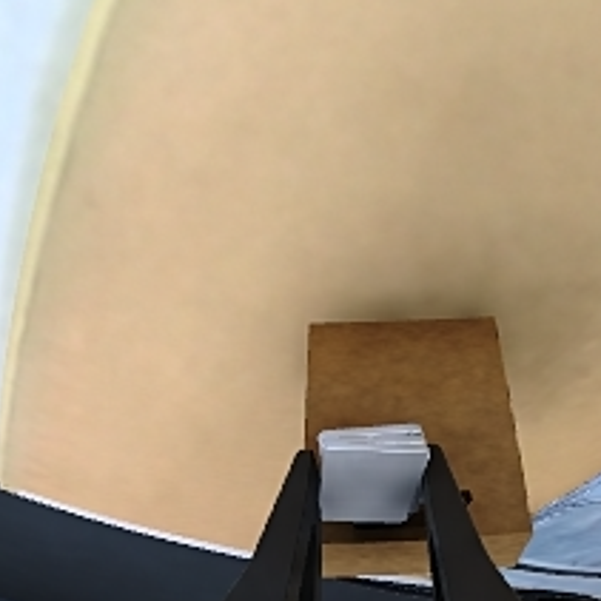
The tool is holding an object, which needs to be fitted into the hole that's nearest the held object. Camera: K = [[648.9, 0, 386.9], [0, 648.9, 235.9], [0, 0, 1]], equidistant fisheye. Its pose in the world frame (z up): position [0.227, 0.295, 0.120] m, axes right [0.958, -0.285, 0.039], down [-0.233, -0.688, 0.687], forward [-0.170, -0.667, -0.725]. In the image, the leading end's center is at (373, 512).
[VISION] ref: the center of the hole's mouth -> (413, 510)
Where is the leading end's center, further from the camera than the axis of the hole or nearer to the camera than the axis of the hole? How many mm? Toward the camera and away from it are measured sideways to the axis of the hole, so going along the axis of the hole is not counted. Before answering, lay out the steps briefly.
Leading end at (373, 512), hole at (413, 510)
Gap along the axis ≈ 0.1 mm
Pushed straight in, it lands at (373, 512)
Its miss has a component of 3.0 px nearer to the camera
Scale that way ≈ 3.78 px/mm
Offset = 3.0 / 3.78 = 0.8 mm
Answer: nearer, 0.8 mm
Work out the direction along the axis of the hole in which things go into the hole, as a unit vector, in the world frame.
[-0.29, -0.96, 0.00]
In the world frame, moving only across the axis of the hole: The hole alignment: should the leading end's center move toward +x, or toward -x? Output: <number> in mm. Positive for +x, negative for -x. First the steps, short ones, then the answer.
Move to the right ≈ 9.5 mm, along [0.96, -0.29, 0.06]
Move further from the camera ≈ 0.8 mm, along [0.06, -0.02, -1.00]
x: 9.5 × 0.96 + 0.8 × 0.06 = 9.2 mm
Answer: 9.2
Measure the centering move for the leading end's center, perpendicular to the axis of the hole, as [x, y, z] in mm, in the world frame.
[9.1, -2.7, -0.2]
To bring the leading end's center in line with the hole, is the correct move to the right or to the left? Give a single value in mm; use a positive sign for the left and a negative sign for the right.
-9.5
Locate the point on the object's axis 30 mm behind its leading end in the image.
(372, 449)
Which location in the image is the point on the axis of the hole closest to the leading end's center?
(413, 510)
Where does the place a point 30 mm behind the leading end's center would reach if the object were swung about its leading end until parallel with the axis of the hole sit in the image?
(371, 456)
